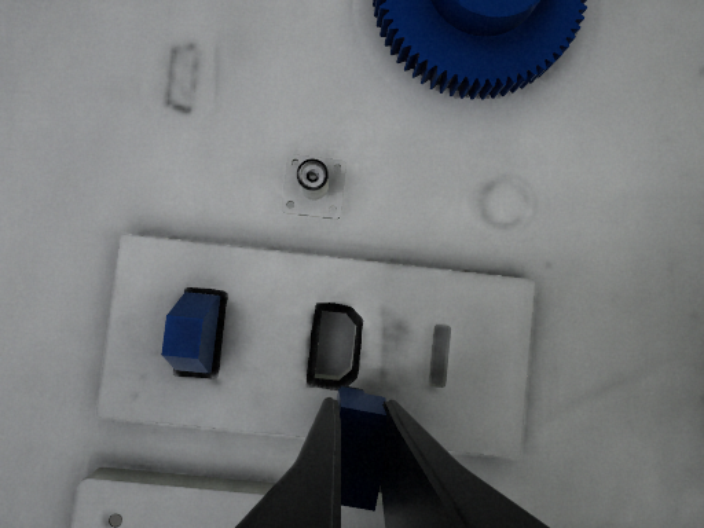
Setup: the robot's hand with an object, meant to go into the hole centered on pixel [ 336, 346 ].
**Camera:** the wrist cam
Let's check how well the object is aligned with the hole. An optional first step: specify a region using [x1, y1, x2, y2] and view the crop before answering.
[120, 148, 500, 528]
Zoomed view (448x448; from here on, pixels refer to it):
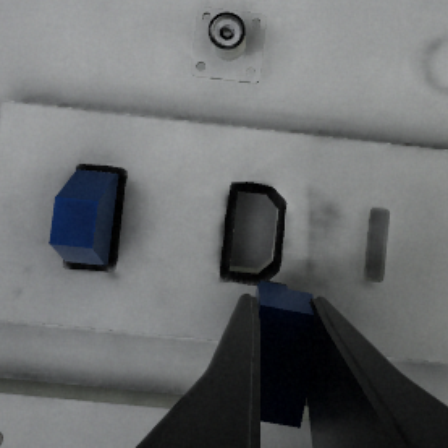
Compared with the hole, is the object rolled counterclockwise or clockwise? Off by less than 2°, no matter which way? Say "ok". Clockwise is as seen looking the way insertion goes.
Clockwise
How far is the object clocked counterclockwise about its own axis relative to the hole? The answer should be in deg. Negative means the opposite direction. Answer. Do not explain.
-5
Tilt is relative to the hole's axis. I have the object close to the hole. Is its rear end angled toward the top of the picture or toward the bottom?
Bottom
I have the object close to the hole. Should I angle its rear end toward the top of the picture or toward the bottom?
Top
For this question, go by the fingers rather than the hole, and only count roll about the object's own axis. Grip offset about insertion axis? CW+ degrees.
+8°
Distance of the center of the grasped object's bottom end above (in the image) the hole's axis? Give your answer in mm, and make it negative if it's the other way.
-18.9
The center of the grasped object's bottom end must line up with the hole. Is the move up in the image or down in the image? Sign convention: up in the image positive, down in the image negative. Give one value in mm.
18.9
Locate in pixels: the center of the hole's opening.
(254, 233)
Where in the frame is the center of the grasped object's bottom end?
(271, 321)
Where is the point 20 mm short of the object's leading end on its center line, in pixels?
(278, 356)
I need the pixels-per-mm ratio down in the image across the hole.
4.3
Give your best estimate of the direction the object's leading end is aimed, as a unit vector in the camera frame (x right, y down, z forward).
[-0.07, -0.02, 1.00]
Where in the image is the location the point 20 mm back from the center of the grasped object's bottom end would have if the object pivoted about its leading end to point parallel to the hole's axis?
(276, 348)
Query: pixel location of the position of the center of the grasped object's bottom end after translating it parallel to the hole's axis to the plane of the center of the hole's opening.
(270, 315)
